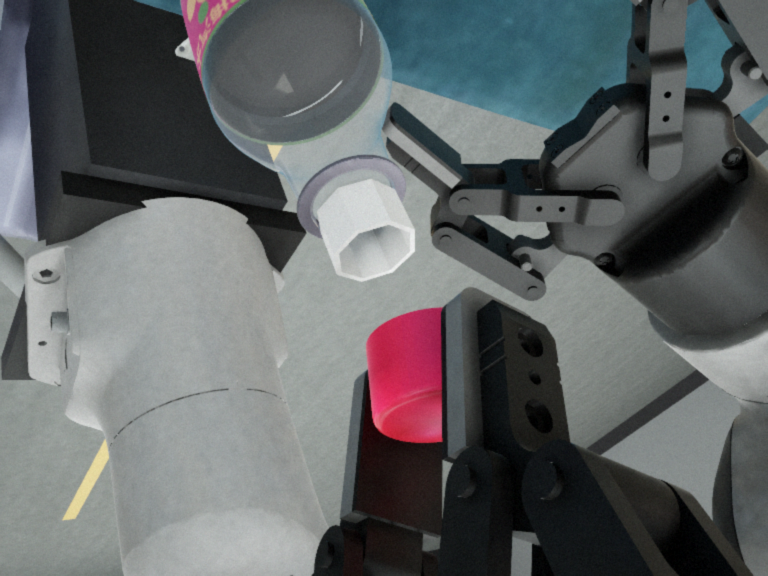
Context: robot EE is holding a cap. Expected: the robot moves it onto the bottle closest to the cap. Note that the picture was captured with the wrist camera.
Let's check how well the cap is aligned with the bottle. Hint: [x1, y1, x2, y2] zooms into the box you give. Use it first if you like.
[210, 60, 610, 460]
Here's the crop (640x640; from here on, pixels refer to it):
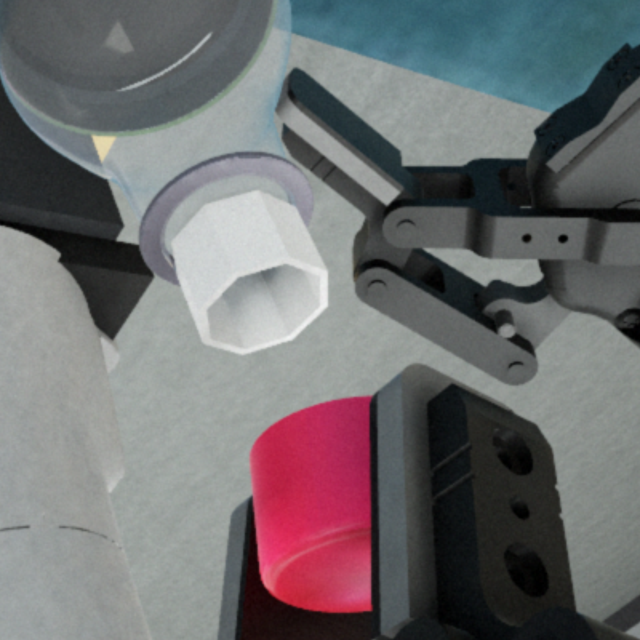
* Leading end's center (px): [352, 451]
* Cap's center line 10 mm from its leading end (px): [362, 514]
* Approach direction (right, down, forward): [-0.33, -0.77, 0.54]
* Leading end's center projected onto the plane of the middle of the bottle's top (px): [270, 270]
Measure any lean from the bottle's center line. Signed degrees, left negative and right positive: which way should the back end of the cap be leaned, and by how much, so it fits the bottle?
+14°
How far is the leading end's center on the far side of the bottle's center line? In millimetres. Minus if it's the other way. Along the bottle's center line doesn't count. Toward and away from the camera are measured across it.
-9
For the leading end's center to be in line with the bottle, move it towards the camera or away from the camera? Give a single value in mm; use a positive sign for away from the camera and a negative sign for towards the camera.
9
